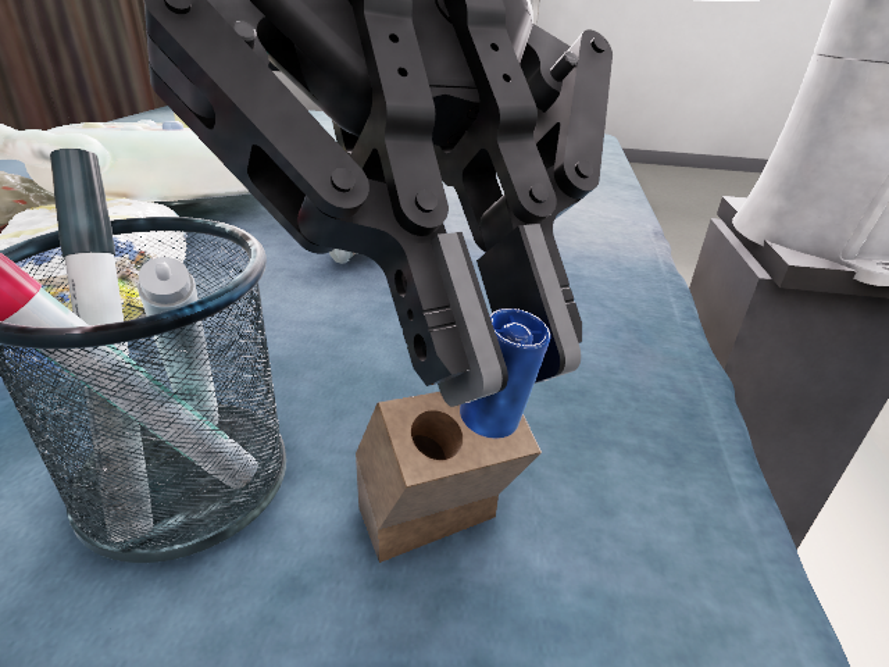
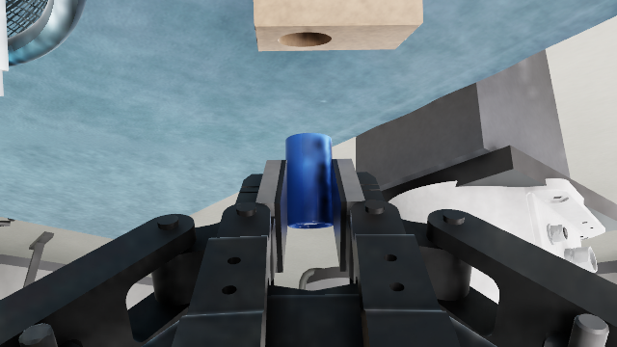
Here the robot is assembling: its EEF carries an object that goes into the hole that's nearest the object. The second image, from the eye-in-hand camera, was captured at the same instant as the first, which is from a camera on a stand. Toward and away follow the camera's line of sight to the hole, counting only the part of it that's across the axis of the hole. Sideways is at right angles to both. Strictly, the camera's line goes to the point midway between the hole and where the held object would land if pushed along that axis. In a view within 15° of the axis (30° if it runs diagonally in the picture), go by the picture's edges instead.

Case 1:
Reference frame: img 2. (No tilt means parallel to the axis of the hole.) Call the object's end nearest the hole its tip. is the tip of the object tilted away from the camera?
yes

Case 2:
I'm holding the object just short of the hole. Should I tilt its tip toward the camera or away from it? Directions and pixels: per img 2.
Toward the camera.

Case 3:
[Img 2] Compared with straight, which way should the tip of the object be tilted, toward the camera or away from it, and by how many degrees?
Toward the camera, 15°

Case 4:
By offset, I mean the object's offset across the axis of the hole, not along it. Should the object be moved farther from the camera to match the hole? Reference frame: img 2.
No
